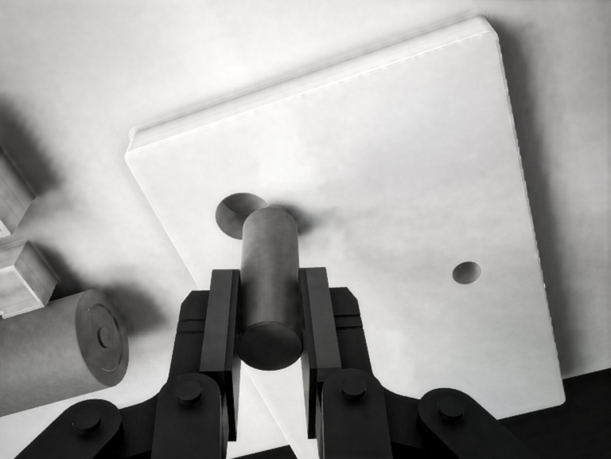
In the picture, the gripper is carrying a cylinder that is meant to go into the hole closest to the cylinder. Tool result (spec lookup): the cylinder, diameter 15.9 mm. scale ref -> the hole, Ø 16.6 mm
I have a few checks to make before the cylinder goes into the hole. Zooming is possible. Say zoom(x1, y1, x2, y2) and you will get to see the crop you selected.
zoom(160, 120, 390, 350)
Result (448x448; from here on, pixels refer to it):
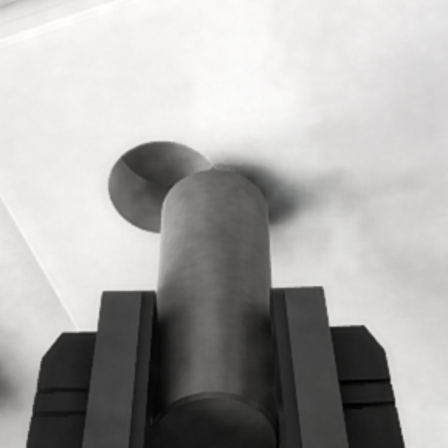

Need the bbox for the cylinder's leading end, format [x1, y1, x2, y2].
[162, 168, 267, 255]

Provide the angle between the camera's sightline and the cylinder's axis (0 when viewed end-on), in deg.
34.1°

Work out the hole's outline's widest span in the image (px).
111 px

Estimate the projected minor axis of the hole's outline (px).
91 px

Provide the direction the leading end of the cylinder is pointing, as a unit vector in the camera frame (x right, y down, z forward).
[-0.04, -0.56, 0.83]

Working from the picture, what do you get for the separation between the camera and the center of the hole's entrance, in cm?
19.9 cm

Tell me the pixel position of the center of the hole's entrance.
[164, 189]

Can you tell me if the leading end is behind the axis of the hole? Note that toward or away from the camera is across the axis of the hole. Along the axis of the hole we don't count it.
Yes

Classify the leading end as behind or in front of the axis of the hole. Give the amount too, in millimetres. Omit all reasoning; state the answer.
Behind, 1.1 mm

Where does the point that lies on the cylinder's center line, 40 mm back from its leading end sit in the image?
[214, 392]

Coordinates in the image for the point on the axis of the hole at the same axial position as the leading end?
[162, 203]

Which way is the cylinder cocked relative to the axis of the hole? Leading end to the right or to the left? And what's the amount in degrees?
Left, 1.2°

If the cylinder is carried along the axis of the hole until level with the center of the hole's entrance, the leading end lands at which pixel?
[215, 198]

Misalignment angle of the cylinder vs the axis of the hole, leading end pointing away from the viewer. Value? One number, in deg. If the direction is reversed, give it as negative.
1.1

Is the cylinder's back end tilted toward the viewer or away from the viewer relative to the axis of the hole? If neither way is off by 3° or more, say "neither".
neither

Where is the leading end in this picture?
[214, 212]

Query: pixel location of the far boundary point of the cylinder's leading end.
[211, 255]

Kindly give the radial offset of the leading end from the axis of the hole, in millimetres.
8.0 mm
